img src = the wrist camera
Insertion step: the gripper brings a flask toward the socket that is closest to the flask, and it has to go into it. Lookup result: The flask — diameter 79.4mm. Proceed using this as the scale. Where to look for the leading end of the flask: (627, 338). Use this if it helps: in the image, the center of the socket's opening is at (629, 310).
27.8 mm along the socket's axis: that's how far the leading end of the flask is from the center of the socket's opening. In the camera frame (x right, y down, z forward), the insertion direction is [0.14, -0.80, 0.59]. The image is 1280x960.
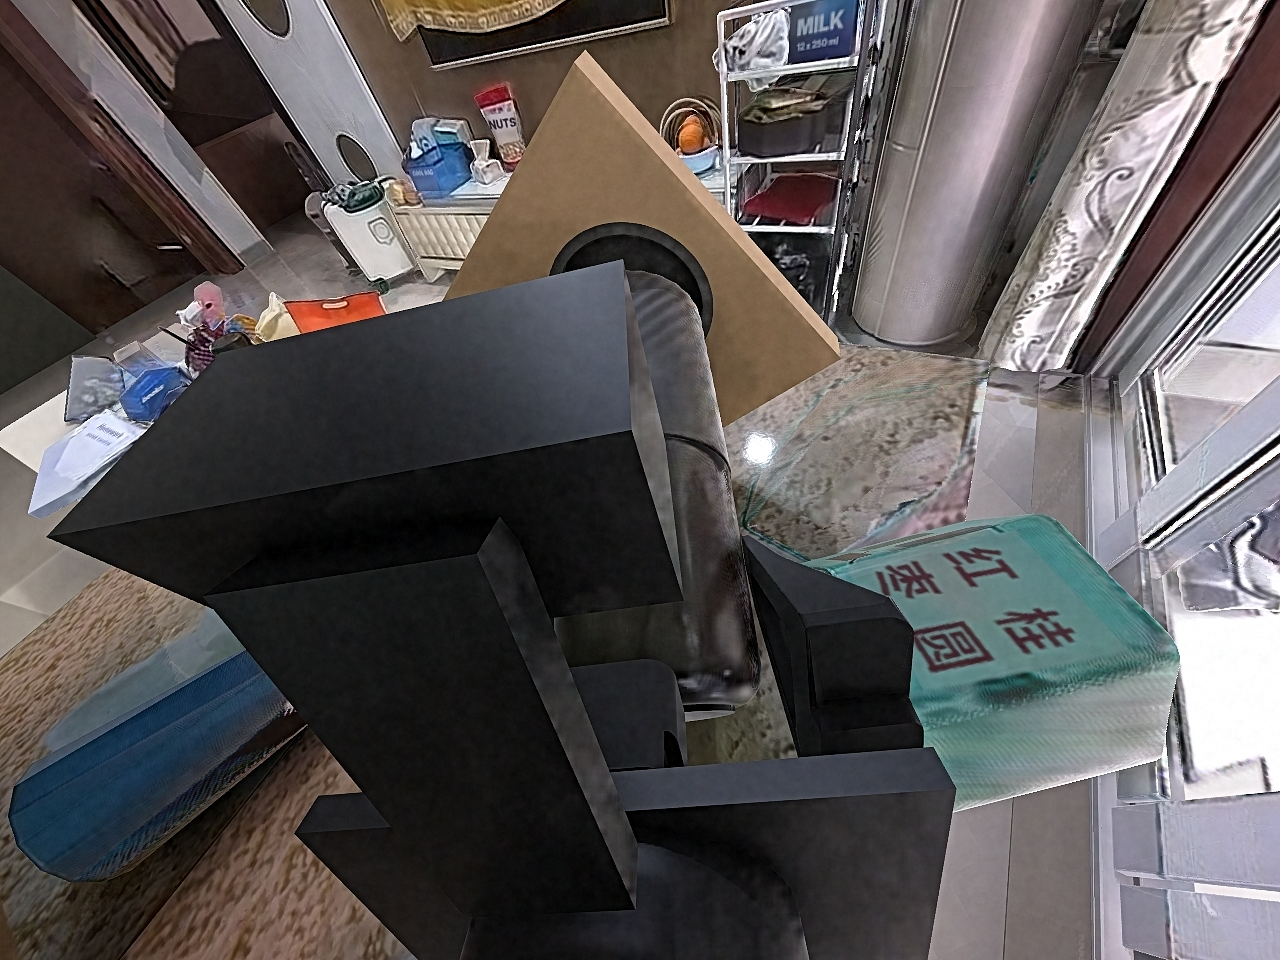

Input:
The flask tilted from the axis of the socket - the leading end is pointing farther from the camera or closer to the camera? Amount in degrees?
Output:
closer, 1°
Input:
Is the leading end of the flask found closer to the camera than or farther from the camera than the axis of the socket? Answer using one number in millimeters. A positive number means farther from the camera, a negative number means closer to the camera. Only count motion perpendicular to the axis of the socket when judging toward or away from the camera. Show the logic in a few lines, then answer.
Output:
Leading end at (627, 338), socket at (629, 310)
Gap along the axis ≈ 27.8 mm
Pushed straight in, it lands at (635, 308)
Its miss has a component of 3.2 px closer to the camera
Scale that way ≈ 1.54 px/mm
Offset = 3.2 / 1.54 = 2.1 mm
Answer: -2.1
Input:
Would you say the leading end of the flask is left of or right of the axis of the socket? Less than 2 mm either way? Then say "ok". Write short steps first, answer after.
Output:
Leading end at (627, 338), socket at (629, 310)
Gap along the axis ≈ 27.8 mm
Pushed straight in, it lands at (635, 308)
Its miss has a component of 5.1 px right
Scale that way ≈ 1.76 px/mm
Offset = 5.1 / 1.76 = 2.9 mm
Answer: right
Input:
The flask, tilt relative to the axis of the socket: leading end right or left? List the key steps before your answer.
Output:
Leading end at (627, 338)
50 mm back along its center line: (633, 409)
If it were straight, that would be at (610, 403)
The difference has a component of 24.3 px right
At about 2.13 px/mm, that's 24.3 / 2.13 = 11.4 mm
Its rear end leans asin(11.4 / 50) = 13° that way, so its leading end points left
Answer: left
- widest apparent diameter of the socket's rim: 149 px
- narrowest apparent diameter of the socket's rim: 129 px
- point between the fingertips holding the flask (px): (649, 566)
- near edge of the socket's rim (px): (648, 238)
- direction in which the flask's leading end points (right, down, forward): [-0.07, -0.85, 0.53]
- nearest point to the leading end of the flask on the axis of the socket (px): (621, 339)
